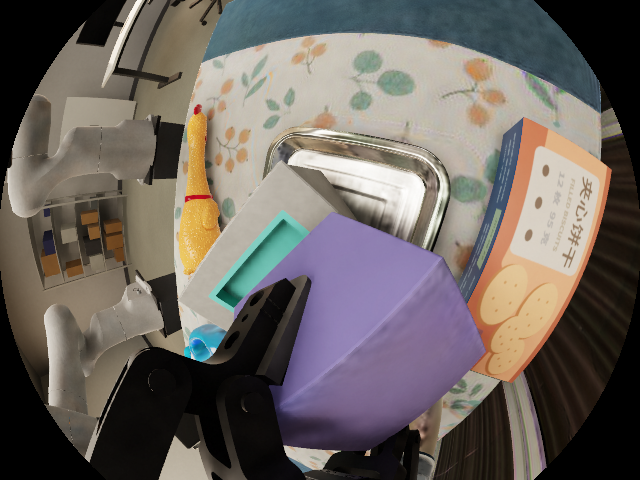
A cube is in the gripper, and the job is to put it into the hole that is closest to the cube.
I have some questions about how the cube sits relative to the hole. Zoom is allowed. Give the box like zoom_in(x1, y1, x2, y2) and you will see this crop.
zoom_in(100, 110, 460, 470)
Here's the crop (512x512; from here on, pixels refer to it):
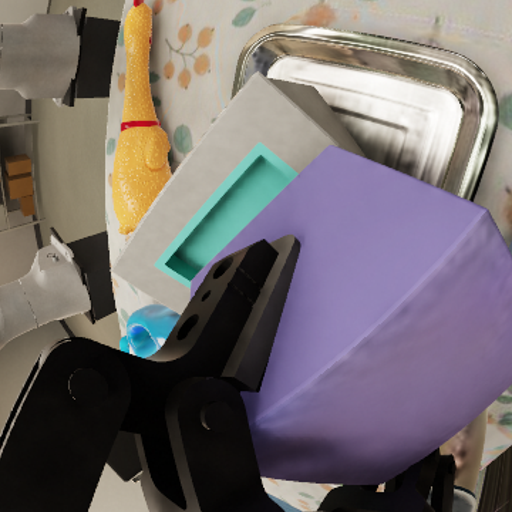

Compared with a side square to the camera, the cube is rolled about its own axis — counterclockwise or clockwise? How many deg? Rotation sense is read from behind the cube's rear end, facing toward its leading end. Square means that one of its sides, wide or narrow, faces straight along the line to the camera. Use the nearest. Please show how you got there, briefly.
Across its leading end, its midline runs from (263, 327) to (385, 203)
Square to the camera, that would run from (248, 315) to (395, 219)
So it's rolled about 15° counterclockwise
Answer: 15° counterclockwise

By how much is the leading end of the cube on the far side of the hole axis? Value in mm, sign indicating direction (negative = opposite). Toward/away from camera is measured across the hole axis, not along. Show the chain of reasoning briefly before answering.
Leading end at (323, 269), hole at (268, 255)
Gap along the axis ≈ 31.2 mm
Pushed straight in, it lands at (305, 233)
Its miss has a component of 8.3 px towards the camera
Scale that way ≈ 1.85 px/mm
Offset = 8.3 / 1.85 = 4.5 mm
Answer: -4.5

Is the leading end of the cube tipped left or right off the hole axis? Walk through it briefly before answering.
Leading end at (323, 269)
50 mm back along its center line: (385, 358)
If it were straight, that would be at (373, 366)
The difference has a component of 13.6 px right
At about 3.84 px/mm, that's 13.6 / 3.84 = 3.5 mm
Its rear end leans asin(3.5 / 50) = 4° that way, so its leading end points left
Answer: Left

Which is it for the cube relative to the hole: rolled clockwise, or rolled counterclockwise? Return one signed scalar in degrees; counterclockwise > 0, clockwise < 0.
-4

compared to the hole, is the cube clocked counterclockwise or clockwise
clockwise
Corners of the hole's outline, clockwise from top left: (255, 149), (367, 241), (279, 330), (164, 264)
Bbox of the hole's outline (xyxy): [164, 149, 367, 330]
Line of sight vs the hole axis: 31°
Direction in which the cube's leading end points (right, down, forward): [-0.30, -0.25, 0.92]
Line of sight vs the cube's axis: 36°
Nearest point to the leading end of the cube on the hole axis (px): (277, 294)
